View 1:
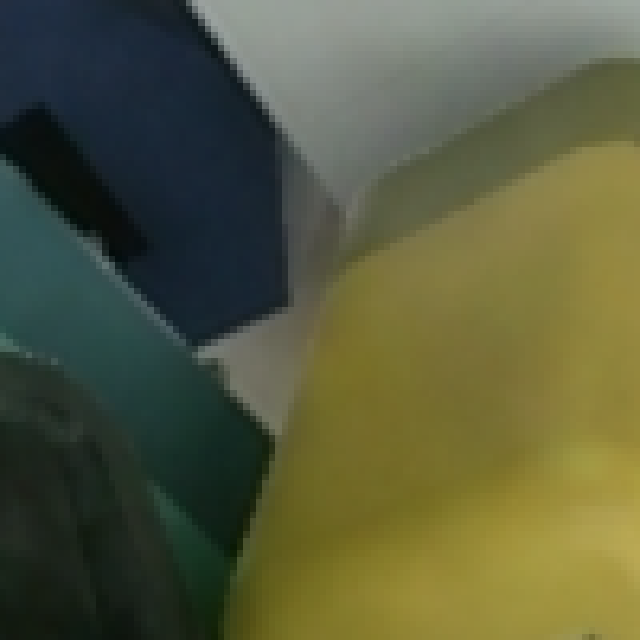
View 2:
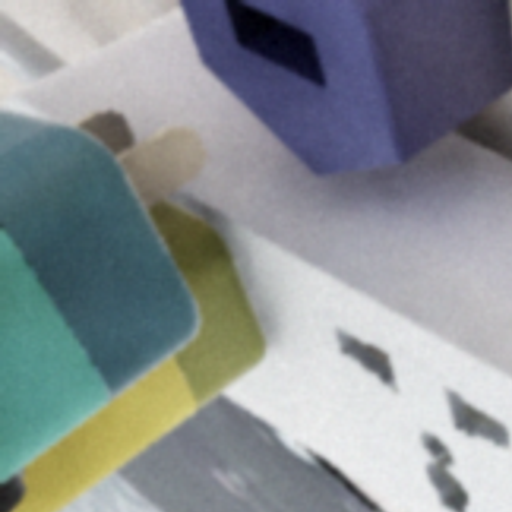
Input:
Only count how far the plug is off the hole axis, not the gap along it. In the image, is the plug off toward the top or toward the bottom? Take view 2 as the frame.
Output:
Bottom

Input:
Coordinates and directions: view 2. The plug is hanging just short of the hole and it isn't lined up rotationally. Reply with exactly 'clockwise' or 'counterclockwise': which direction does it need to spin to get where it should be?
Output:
clockwise

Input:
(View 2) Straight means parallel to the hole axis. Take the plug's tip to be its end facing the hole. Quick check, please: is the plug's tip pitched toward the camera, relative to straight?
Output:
No

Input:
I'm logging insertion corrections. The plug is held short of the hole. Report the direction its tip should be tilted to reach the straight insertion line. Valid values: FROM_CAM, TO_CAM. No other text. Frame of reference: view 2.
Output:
TO_CAM

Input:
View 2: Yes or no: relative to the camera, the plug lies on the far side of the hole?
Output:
Yes

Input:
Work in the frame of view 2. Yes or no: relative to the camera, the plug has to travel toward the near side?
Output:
Yes

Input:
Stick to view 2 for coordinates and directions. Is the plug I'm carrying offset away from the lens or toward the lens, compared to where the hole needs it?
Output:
It's offset away from the lens.
